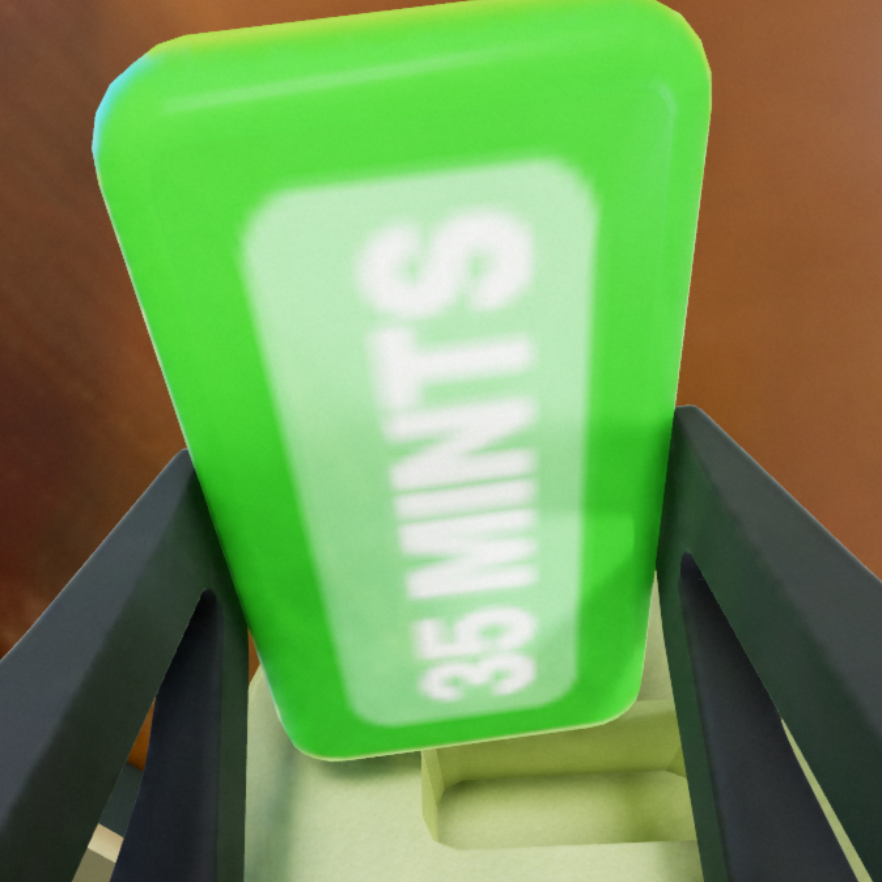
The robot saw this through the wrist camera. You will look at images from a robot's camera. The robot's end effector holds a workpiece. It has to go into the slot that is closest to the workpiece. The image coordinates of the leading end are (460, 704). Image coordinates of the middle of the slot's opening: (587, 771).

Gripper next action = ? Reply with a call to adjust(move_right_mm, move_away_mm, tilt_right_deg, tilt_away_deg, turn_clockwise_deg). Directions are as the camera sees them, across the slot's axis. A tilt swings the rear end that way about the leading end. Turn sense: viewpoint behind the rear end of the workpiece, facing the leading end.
adjust(19.4, -4.1, 4, -19, 6)

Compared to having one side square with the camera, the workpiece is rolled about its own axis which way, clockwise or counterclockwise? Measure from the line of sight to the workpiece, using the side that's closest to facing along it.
Counterclockwise
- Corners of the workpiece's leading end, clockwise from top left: (315, 680), (591, 643), (622, 730), (313, 772)
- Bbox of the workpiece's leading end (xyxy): [313, 643, 622, 772]
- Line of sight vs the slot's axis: 19 degrees
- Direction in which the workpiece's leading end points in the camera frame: [0.09, 0.74, 0.67]
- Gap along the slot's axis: 0.0123 m
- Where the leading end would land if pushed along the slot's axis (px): (464, 734)
